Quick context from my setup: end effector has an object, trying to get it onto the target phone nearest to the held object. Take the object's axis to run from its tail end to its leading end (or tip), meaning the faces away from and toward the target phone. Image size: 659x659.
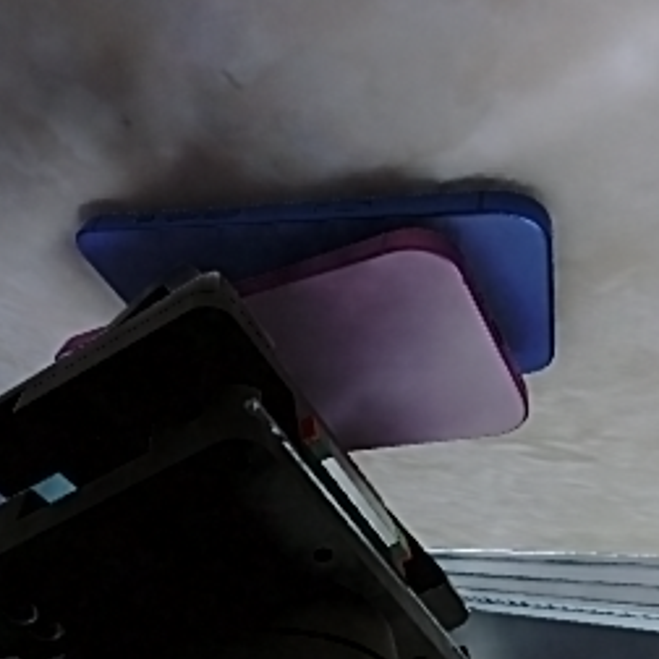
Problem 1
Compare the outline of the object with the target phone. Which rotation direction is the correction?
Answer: Clockwise
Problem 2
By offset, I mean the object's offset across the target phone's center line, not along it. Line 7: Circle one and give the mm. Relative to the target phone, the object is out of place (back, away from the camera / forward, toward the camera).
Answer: Back, away from the camera, 16.7 mm
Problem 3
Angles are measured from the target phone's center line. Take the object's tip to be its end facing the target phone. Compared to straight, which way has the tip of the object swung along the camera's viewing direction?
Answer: Away from the camera
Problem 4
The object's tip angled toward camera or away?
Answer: away
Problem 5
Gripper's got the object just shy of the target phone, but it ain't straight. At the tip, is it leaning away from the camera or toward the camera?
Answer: Away
